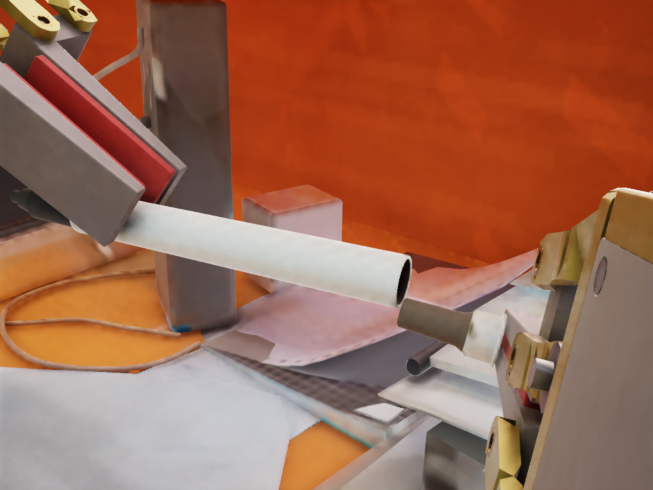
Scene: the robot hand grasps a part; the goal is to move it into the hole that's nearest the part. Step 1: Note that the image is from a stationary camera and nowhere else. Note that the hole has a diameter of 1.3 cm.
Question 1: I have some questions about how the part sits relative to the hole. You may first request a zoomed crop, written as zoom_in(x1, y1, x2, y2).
zoom_in(330, 210, 520, 400)
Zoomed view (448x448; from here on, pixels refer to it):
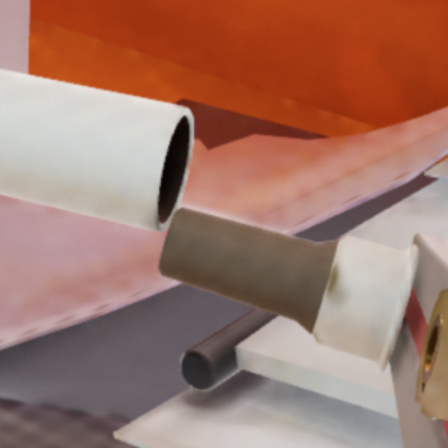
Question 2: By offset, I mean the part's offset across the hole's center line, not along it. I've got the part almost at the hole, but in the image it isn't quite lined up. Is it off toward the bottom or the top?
bottom
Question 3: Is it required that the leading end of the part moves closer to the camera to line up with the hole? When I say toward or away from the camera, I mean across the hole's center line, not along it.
No
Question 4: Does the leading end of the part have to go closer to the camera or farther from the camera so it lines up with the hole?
Farther
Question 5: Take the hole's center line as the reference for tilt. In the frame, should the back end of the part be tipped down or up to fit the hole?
up
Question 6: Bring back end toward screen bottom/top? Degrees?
Toward screen top, 4°
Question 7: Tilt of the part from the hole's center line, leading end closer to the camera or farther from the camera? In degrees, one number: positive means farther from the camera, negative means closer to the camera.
-9
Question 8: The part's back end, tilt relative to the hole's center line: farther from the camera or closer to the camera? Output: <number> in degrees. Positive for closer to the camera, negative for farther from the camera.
-9
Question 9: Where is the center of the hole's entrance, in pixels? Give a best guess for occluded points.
x=175, y=170
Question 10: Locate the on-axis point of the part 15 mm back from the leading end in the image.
x=293, y=277
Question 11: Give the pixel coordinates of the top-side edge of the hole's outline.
x=186, y=115
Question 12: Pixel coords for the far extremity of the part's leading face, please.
x=169, y=239
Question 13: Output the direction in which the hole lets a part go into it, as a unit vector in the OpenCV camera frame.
[-0.93, -0.19, 0.32]
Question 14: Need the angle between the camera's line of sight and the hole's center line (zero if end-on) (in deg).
77
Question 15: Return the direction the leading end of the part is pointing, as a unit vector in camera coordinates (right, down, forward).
[-0.95, -0.28, 0.17]
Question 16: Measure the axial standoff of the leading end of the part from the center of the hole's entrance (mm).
1.3
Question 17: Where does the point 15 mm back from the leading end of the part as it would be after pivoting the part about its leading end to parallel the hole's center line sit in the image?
x=294, y=268
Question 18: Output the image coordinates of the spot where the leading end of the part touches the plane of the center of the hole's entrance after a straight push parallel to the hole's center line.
x=155, y=237
